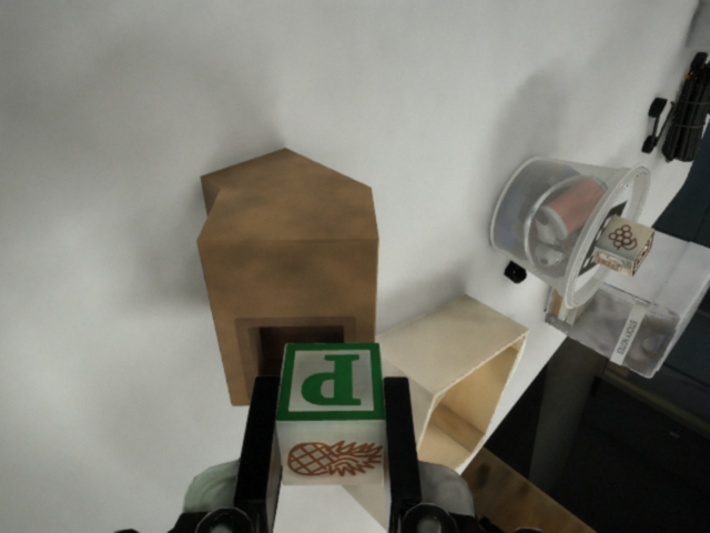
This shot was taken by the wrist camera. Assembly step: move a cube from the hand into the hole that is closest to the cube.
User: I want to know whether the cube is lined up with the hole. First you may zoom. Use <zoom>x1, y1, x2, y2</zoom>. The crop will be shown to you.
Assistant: <zoom>150, 170, 500, 520</zoom>
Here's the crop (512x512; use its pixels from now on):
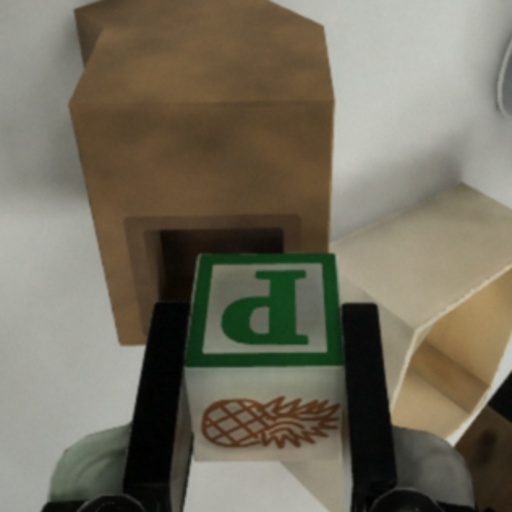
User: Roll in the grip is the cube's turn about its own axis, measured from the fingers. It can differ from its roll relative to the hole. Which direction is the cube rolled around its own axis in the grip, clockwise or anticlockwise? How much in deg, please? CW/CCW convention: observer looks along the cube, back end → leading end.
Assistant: 0°
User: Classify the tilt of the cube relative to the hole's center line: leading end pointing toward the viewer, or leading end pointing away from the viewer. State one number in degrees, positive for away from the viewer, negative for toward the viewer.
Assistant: 0
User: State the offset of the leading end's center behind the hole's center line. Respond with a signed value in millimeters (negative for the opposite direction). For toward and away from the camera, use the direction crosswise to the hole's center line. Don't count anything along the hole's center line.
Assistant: -11.2
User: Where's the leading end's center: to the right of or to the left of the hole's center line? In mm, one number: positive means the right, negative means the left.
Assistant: 12.3
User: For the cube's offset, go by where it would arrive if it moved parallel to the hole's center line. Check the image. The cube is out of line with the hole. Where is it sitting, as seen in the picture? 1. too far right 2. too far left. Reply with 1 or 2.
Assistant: 1
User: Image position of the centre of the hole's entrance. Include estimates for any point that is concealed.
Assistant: x=217, y=279
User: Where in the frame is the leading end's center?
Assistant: x=269, y=299
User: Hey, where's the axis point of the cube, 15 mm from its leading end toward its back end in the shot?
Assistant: x=267, y=355
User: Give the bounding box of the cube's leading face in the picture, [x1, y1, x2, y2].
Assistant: [197, 250, 337, 344]
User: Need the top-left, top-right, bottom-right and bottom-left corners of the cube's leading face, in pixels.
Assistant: x=197, y=251, x=337, y=250, x=333, y=343, x=207, y=344
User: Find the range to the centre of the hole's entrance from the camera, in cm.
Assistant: 17.8 cm
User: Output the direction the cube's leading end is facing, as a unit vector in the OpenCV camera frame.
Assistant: [-0.02, -0.57, 0.82]
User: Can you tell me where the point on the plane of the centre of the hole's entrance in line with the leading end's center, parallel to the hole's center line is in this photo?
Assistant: x=269, y=247
